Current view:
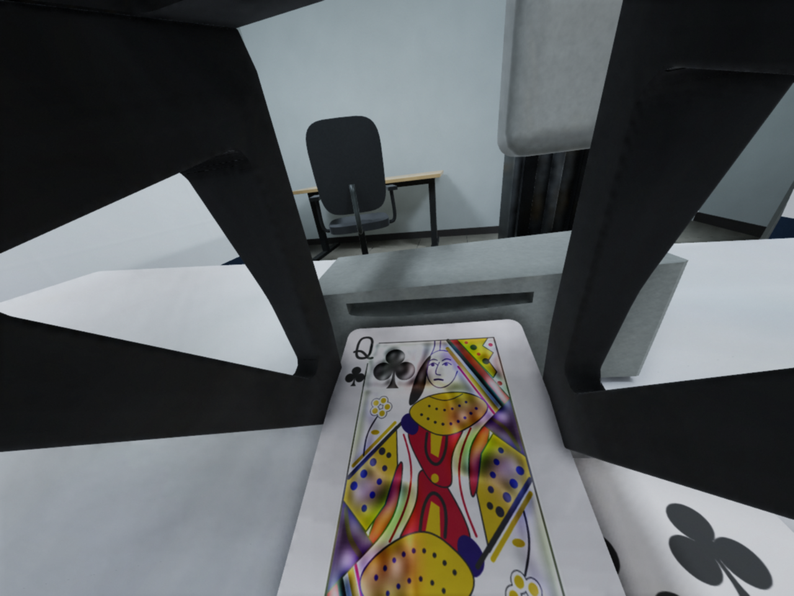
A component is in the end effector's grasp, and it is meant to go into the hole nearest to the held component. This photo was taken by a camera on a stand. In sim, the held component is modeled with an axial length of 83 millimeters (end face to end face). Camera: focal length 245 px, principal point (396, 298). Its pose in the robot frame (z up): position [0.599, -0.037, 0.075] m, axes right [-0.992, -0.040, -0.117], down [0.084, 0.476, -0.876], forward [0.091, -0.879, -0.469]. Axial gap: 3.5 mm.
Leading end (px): (429, 324)
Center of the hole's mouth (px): (435, 306)
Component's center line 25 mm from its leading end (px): (432, 399)
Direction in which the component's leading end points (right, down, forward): [0.07, -0.68, 0.73]
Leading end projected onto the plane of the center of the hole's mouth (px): (429, 318)
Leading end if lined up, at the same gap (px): (436, 311)
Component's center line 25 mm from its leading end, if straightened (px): (432, 384)

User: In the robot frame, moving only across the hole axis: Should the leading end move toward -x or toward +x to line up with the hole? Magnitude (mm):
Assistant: 2.3 mm -x

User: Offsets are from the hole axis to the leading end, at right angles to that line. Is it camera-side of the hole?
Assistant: No.

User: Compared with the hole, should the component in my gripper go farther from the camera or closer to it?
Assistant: It should go closer to the camera.

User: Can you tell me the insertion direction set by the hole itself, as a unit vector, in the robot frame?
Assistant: [-0.05, -1.00, 0.00]

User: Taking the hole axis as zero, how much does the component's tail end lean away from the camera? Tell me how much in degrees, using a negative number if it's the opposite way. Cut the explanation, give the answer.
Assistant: +14

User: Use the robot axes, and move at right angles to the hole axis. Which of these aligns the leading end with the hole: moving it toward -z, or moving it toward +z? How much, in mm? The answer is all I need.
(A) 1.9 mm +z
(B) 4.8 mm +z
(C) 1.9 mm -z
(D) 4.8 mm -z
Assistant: B

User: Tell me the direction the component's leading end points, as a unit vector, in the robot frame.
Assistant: [-0.06, -0.97, 0.24]

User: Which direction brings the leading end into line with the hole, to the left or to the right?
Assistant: Right
